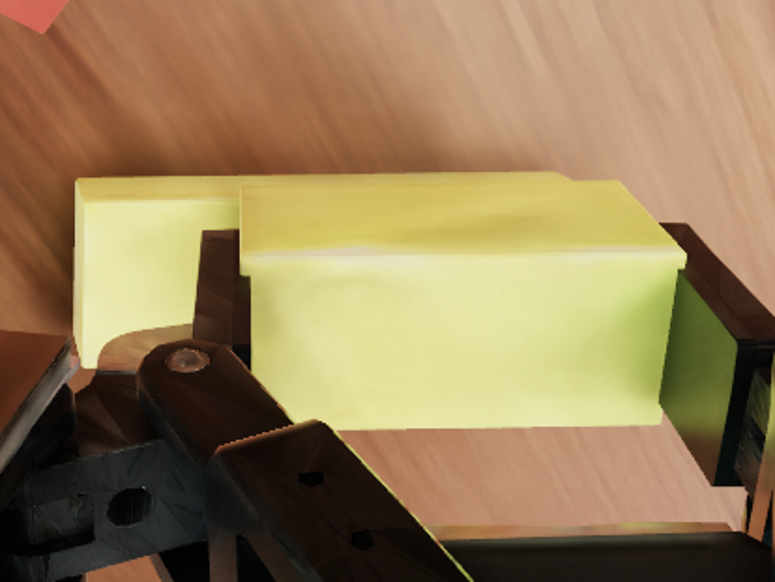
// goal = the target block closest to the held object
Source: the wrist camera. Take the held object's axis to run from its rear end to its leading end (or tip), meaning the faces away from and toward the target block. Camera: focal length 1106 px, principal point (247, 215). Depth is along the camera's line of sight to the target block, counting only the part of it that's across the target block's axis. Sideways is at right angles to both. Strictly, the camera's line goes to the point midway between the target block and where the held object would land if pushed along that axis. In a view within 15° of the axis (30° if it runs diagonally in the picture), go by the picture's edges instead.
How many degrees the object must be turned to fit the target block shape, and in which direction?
5° clockwise
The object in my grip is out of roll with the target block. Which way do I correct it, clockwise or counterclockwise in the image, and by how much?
Clockwise, by 5°.
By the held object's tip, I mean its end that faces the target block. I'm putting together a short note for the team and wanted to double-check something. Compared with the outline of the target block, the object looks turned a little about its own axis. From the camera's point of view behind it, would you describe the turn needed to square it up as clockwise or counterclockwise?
Clockwise
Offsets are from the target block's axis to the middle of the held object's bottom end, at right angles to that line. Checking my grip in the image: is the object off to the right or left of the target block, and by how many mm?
Right, 12 mm
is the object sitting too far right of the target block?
yes
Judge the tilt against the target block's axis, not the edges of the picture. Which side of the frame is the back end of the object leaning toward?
Left
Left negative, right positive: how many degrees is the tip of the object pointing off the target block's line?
12°
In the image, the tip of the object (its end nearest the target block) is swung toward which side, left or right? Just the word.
right
